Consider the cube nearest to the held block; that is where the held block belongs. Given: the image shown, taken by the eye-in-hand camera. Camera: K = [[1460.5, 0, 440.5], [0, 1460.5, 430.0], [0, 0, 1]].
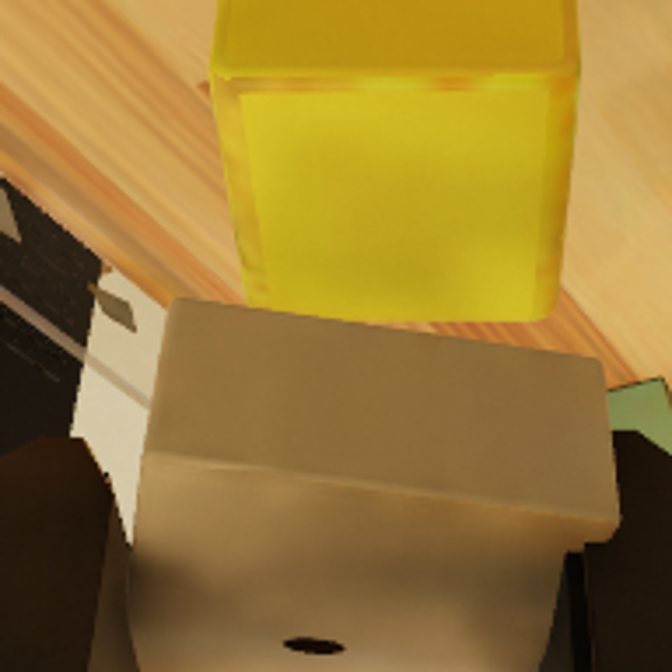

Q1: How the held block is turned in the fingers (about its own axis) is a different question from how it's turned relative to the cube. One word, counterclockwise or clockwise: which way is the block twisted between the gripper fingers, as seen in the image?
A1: clockwise
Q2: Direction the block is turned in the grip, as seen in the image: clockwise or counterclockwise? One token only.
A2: clockwise
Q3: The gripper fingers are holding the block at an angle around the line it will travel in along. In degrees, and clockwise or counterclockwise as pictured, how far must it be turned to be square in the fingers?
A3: 11 degrees, counterclockwise
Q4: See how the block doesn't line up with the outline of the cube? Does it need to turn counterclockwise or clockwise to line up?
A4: counterclockwise
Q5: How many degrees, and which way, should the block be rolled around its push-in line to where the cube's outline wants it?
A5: 13° counterclockwise.
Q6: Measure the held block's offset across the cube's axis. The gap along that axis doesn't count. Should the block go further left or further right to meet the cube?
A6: right
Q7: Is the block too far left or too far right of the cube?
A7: left
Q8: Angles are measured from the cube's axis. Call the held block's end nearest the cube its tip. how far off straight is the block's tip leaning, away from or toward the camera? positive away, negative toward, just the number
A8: +3°
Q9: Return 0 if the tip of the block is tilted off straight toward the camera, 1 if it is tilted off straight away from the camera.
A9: 1
